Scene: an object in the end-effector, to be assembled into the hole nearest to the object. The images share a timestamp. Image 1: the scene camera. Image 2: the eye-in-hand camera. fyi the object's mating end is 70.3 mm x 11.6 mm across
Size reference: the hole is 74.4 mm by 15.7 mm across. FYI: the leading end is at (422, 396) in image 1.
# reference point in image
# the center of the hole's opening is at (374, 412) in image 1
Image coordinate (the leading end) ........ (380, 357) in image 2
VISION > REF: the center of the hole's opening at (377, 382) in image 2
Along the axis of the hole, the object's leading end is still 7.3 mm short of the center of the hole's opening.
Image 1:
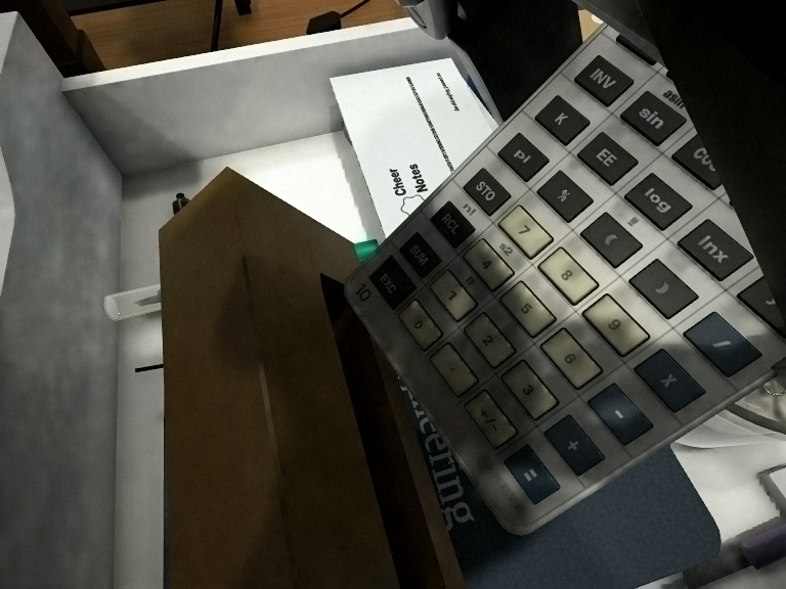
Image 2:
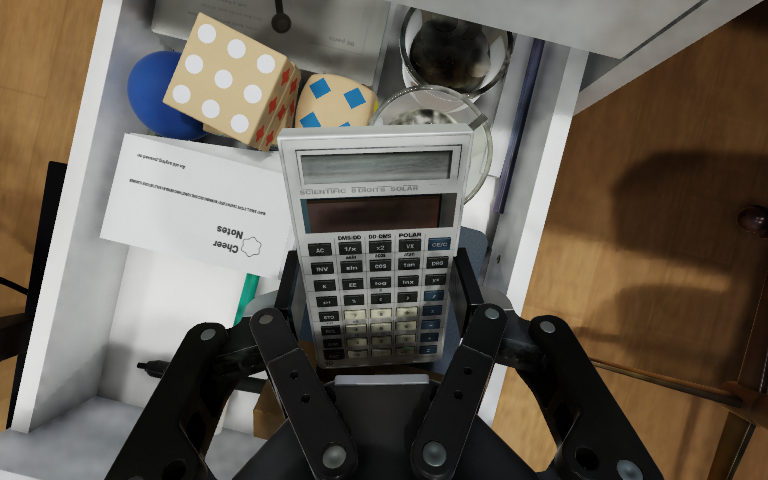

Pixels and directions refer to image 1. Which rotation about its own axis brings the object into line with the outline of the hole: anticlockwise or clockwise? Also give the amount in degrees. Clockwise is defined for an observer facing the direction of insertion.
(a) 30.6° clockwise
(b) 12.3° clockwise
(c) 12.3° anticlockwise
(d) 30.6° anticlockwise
b

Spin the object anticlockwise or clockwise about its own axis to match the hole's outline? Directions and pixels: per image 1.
Clockwise

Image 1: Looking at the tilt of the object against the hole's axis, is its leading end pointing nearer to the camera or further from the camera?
Nearer

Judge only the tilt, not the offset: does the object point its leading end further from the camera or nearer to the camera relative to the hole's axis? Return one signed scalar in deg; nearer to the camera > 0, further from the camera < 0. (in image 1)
2.2

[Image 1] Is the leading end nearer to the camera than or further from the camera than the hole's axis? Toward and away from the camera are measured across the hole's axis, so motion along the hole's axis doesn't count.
Further

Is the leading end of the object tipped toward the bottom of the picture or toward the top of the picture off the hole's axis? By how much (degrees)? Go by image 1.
Down, 11.4°

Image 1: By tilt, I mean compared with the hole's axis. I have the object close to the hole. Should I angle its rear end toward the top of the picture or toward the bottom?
Bottom
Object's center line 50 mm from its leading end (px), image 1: (593, 255)
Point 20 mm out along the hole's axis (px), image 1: (448, 374)
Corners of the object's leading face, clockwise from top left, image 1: (339, 290), (360, 294), (519, 519), (509, 539)
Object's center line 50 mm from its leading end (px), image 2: (378, 296)
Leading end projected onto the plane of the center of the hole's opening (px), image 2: (377, 365)
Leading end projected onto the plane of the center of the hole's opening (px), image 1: (398, 408)

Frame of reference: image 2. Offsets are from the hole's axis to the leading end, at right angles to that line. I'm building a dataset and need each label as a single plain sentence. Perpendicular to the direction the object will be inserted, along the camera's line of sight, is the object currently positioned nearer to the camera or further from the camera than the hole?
It is positioned further from the camera.

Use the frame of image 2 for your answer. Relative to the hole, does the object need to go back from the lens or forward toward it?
Forward toward the lens, 10.8 mm.
